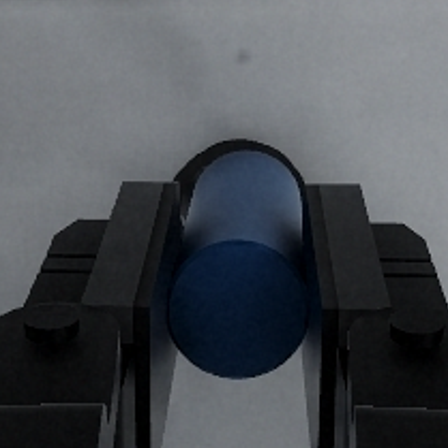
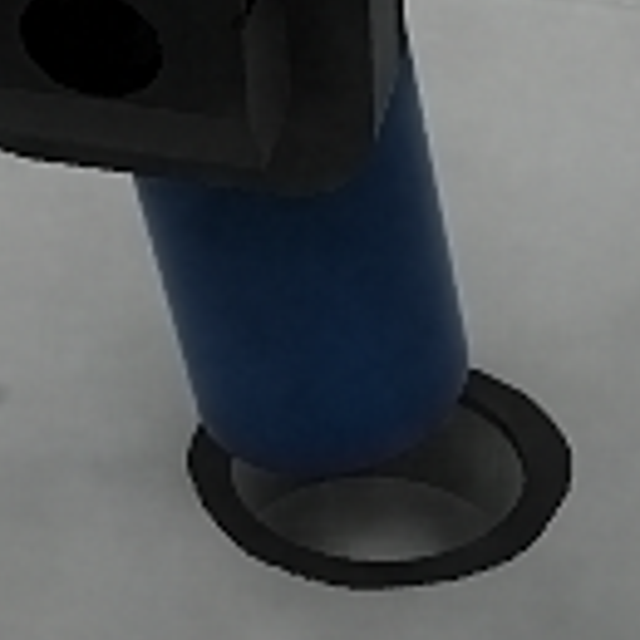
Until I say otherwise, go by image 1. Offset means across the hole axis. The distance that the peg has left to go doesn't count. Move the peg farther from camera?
Yes
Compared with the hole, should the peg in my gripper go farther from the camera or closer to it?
It should go farther from the camera.
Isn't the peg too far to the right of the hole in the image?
Yes
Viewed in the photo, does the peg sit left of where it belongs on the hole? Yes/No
No
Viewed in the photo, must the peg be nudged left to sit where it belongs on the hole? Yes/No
Yes
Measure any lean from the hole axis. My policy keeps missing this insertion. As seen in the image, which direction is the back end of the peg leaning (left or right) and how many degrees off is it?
Left, 6 degrees
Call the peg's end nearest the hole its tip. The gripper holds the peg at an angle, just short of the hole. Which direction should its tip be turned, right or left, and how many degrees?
Left, 6 degrees
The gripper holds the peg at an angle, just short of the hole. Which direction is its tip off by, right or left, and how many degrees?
Right, 6 degrees
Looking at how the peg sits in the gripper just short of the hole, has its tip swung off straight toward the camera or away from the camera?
Its tip has swung 11° away from the camera.
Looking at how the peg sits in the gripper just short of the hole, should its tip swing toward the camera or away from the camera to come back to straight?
Its tip should swing 11° toward the camera.
